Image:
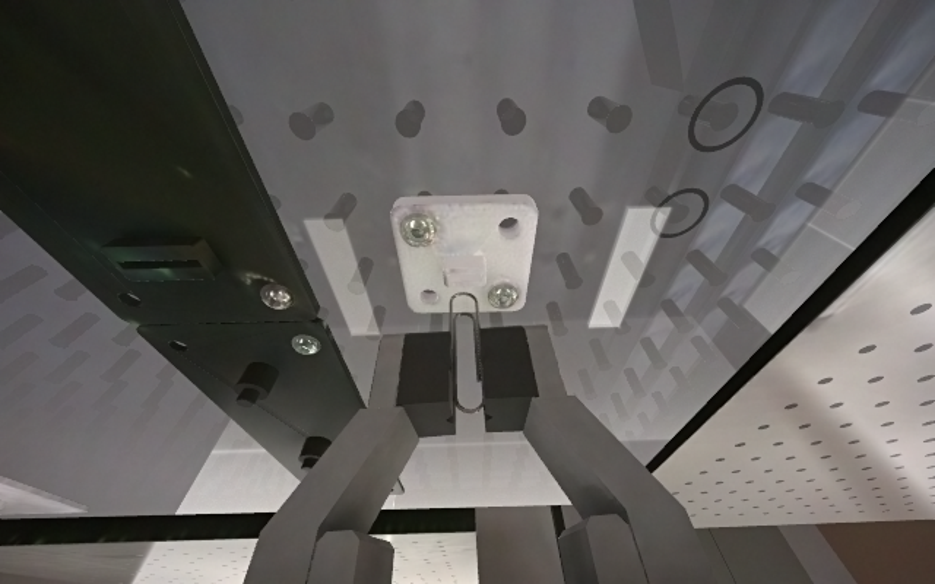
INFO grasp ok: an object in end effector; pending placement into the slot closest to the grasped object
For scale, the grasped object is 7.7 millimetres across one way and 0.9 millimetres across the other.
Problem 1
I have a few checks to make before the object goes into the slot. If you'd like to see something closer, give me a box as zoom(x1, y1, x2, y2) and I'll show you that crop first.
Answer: zoom(390, 260, 540, 410)
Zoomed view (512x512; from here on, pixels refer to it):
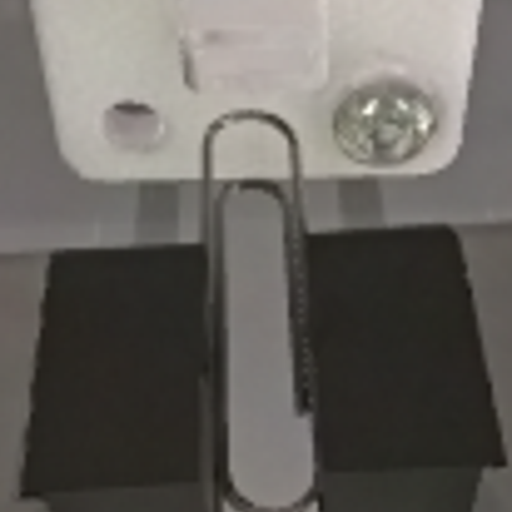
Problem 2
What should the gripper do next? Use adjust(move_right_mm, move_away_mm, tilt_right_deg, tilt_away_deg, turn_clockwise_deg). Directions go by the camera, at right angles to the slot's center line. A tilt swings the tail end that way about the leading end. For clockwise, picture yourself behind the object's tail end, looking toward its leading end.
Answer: adjust(0.5, -0.8, -1, -1, -4)
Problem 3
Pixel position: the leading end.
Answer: x=249, y=111
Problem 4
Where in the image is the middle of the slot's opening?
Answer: x=255, y=61
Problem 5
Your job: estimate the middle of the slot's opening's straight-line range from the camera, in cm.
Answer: 8.7 cm
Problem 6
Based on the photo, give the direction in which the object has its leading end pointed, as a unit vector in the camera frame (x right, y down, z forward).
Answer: [-0.04, -0.67, 0.74]
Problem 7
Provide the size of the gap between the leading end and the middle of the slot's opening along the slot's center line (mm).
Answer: 6 mm
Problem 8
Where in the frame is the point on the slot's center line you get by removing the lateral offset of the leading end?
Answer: x=255, y=104
